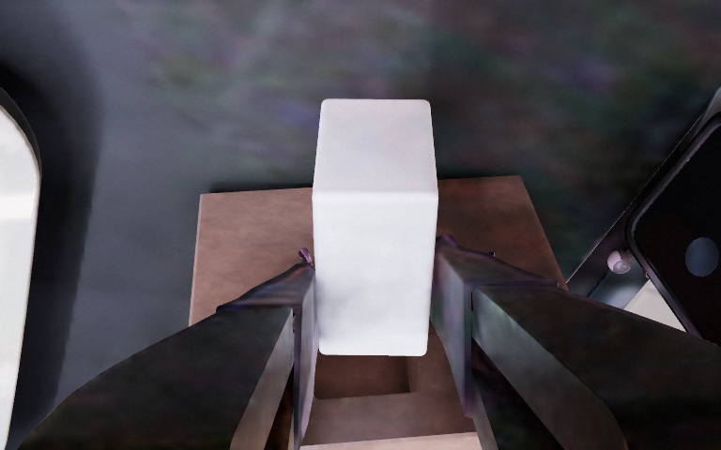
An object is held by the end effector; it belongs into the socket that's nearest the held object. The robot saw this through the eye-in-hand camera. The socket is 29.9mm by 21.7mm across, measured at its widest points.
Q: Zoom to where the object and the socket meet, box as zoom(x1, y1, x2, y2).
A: zoom(160, 30, 580, 450)
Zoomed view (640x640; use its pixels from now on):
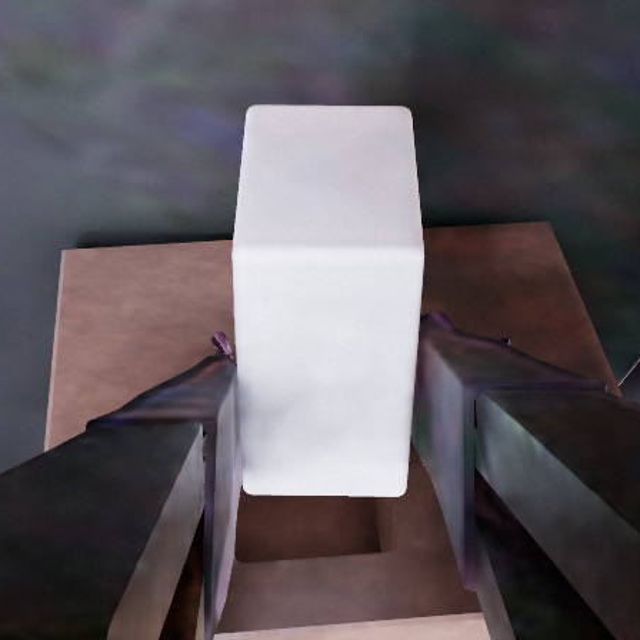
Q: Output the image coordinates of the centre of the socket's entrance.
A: [305, 468]
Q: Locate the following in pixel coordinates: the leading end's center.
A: [325, 412]
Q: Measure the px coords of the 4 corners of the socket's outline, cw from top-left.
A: [218, 395], [372, 385], [405, 550], [228, 564]
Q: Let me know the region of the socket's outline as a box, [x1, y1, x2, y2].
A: [218, 385, 405, 564]
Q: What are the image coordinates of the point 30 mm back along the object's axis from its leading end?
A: [328, 220]
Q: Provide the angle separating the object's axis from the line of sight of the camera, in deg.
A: 45°
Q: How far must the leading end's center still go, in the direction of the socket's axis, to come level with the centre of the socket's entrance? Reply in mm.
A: 10.0 mm
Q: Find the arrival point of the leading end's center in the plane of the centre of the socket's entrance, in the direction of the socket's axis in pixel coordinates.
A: [324, 467]
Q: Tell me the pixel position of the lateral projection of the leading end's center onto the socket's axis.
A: [305, 413]
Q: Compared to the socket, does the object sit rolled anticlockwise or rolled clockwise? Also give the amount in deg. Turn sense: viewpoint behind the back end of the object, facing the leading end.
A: clockwise, 6°
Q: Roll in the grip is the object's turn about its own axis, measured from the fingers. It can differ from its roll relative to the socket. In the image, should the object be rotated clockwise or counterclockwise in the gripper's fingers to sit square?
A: counterclockwise
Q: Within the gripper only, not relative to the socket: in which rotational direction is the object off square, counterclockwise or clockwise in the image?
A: Clockwise
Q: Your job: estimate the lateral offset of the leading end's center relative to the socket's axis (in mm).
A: 2.5 mm
